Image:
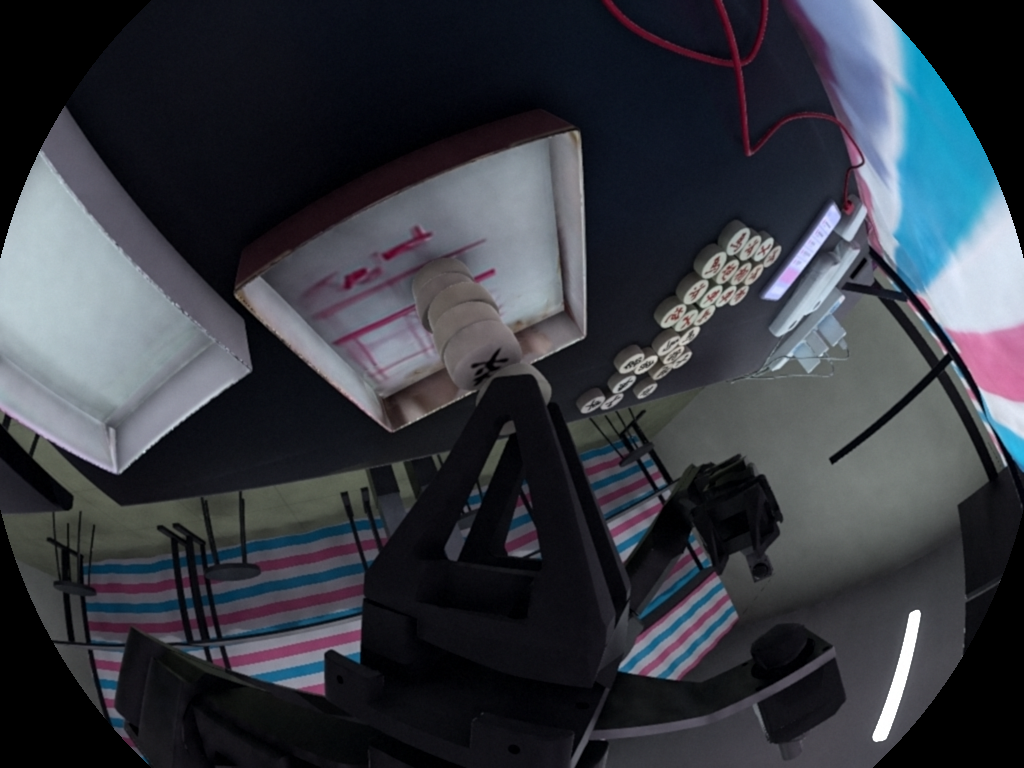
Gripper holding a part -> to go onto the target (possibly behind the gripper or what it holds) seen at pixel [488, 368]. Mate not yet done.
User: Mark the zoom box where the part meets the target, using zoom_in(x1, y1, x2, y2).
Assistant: zoom_in(440, 300, 590, 450)
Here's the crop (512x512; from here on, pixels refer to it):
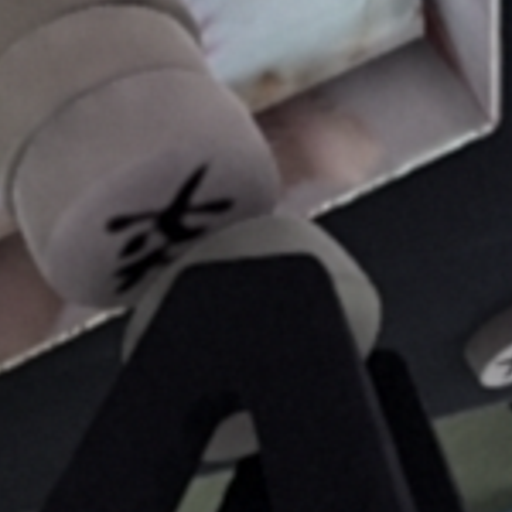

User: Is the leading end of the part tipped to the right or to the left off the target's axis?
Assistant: Left

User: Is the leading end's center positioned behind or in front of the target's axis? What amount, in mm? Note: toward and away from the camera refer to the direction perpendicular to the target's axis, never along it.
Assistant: 11.0 mm behind

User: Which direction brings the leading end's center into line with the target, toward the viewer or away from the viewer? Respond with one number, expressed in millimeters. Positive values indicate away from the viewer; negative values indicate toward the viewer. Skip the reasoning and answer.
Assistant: -11.0

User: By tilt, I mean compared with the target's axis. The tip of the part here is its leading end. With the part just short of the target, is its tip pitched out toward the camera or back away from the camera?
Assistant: Back away from the camera

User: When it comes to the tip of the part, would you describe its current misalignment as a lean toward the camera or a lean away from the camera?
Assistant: Away

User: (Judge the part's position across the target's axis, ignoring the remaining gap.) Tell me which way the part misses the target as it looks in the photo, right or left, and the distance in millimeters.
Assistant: Right, 2.0 millimeters

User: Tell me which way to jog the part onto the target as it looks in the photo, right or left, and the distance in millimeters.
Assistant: Left, 2.0 millimeters
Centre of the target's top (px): (166, 233)
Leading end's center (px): (226, 308)
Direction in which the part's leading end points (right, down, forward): [-0.54, -0.64, 0.54]
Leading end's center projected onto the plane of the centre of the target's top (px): (208, 273)
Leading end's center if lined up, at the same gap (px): (185, 270)
